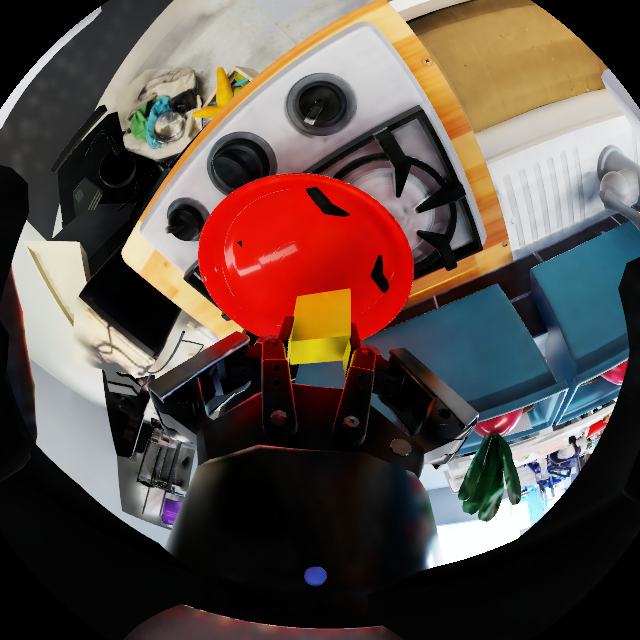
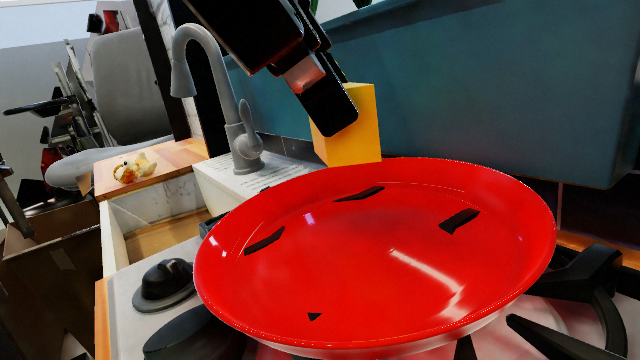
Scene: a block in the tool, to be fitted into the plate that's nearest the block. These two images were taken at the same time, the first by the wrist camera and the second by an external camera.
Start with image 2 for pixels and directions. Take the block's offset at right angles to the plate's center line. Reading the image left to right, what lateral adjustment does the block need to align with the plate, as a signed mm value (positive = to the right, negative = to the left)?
+1.9 mm
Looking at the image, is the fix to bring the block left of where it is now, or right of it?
The fix is to bring it right.
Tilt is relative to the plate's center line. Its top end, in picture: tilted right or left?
right
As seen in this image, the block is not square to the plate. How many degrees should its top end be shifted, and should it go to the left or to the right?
2.1 degrees, to the left
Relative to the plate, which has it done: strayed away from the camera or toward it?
away
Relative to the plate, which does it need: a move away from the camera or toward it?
toward
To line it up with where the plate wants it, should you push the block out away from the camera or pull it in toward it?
Pull in
